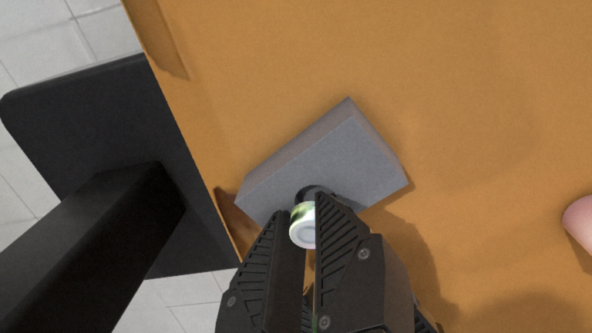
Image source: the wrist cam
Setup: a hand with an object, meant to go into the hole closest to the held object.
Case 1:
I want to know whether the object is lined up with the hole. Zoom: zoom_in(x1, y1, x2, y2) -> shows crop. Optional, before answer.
zoom_in(260, 170, 360, 270)
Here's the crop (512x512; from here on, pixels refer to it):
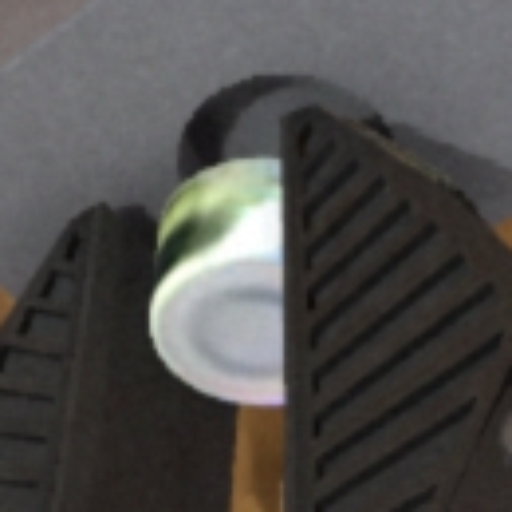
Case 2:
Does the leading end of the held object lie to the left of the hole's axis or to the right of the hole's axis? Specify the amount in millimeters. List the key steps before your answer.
Leading end at (266, 229), hole at (287, 166)
Gap along the axis ≈ 2.9 mm
Pushed straight in, it lands at (267, 212)
Its miss has a component of 17.3 px left
Scale that way ≈ 9.16 px/mm
Offset = 17.3 / 9.16 = 1.9 mm
Answer: left, 1.9 mm
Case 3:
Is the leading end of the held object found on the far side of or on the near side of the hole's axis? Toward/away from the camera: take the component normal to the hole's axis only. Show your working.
Leading end at (266, 229), hole at (287, 166)
Gap along the axis ≈ 2.9 mm
Pushed straight in, it lands at (267, 212)
Its miss has a component of 47.1 px to the far side
Scale that way ≈ 7.37 px/mm
Offset = 47.1 / 7.37 = 6.4 mm
Answer: far side
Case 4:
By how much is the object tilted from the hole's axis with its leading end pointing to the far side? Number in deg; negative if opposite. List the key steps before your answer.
Leading end at (266, 229)
10 mm back along its center line: (263, 299)
If it were straight, that would be at (262, 291)
The difference has a component of 8.3 px to the far side
At about 7.46 px/mm, that's 8.3 / 7.46 = 1.1 mm
Its tail end leans asin(1.1 / 10) = 6° that way, so its leading end points to the near side
Answer: -6
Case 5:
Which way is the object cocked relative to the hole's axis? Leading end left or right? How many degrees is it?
left, 1°
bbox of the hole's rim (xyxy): [177, 73, 398, 253]
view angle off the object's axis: 45°
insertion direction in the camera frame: [0.08, -0.50, 0.86]
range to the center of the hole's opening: 17.8 cm
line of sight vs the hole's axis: 37°
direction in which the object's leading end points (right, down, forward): [0.07, -0.59, 0.80]
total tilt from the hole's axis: 6°
